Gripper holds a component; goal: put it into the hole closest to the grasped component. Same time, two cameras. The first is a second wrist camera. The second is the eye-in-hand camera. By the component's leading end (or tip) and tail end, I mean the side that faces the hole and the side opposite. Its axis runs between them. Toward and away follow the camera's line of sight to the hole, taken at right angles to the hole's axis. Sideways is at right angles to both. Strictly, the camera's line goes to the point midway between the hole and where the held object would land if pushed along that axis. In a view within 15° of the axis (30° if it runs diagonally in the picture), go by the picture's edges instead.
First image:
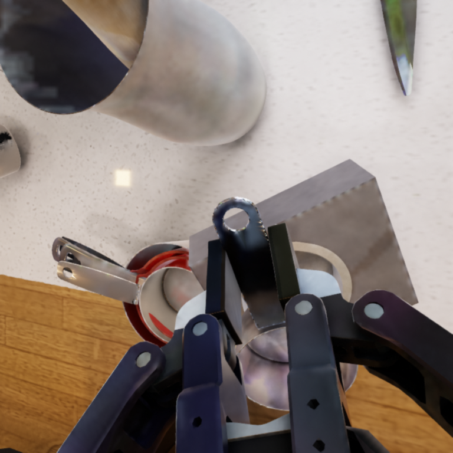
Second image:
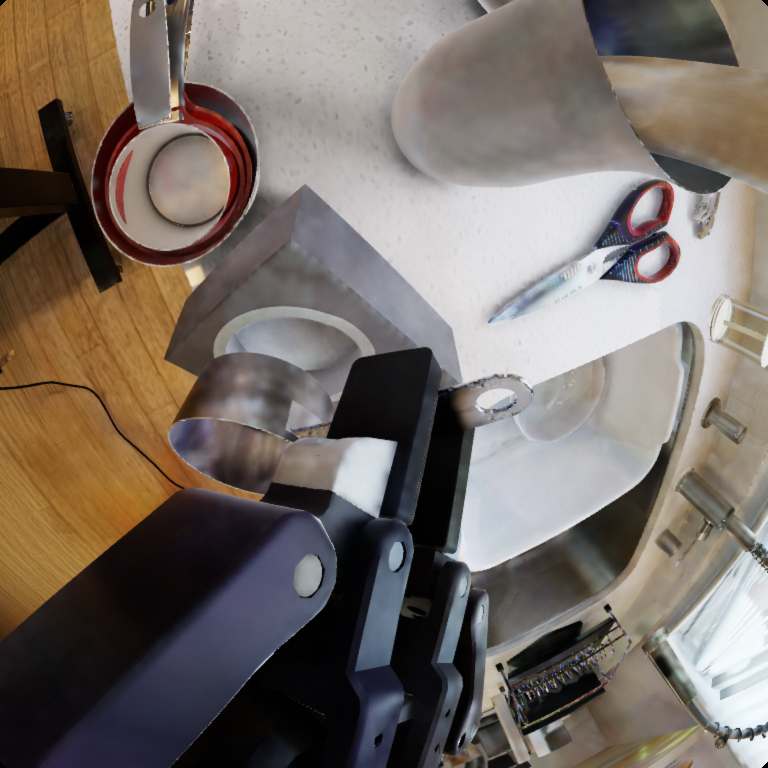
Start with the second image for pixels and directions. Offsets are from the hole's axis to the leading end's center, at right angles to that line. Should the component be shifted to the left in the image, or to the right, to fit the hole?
It should be shifted to the right.
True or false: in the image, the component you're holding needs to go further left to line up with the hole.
False
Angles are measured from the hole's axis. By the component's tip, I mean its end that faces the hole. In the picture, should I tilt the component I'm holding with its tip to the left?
Yes
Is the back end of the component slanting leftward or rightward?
It slants leftward.
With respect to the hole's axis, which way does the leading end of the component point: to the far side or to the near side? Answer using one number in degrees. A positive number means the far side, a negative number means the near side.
3
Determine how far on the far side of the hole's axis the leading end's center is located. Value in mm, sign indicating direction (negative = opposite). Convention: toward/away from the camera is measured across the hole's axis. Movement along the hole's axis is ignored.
-1
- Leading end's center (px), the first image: (289, 328)
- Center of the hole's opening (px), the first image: (292, 295)
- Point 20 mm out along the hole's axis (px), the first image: (301, 318)
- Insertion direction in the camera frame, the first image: [-0.07, -0.41, 0.91]
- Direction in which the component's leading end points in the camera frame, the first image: [0.05, -0.49, 0.87]
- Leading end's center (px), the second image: (265, 398)
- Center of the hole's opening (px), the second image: (294, 364)
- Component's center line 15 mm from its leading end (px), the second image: (255, 432)
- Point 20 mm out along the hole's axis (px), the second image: (289, 408)
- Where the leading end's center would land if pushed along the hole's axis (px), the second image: (271, 359)
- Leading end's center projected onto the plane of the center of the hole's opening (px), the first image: (282, 308)
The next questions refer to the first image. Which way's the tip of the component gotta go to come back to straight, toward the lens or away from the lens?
Away
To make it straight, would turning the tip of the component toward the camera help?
No
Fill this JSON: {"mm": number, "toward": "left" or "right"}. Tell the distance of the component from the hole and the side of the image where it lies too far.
{"mm": 8, "toward": "left"}
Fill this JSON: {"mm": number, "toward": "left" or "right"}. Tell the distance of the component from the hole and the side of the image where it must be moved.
{"mm": 8, "toward": "right"}
